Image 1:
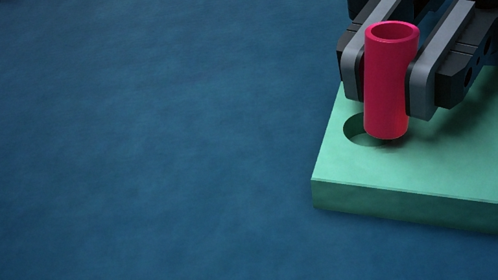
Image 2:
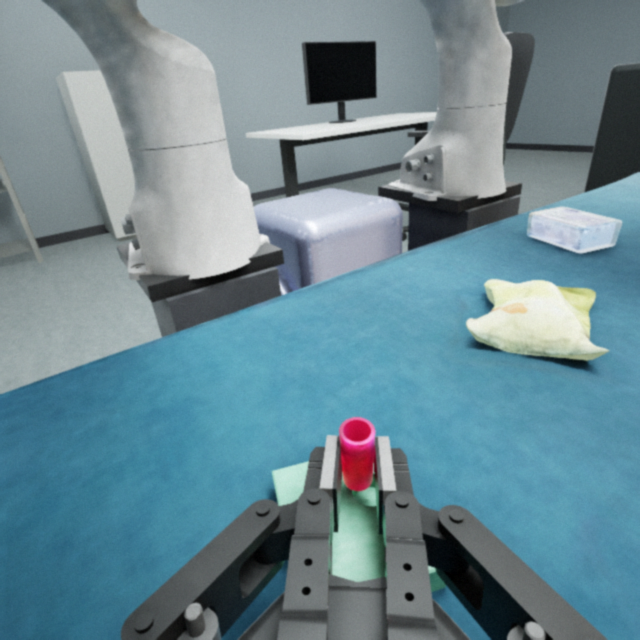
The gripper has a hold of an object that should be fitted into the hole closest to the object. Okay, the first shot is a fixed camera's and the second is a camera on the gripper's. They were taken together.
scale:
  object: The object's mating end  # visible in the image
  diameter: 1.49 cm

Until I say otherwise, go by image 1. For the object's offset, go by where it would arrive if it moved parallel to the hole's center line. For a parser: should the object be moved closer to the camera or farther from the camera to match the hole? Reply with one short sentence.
It should be moved farther from the camera.
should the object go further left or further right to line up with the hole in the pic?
further left
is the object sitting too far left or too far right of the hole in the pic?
too far right
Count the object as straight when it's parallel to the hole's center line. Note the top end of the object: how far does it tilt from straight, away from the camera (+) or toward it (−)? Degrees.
6°
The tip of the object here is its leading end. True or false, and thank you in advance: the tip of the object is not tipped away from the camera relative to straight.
True
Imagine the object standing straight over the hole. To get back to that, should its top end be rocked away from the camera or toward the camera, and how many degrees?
Toward the camera, 6 degrees.
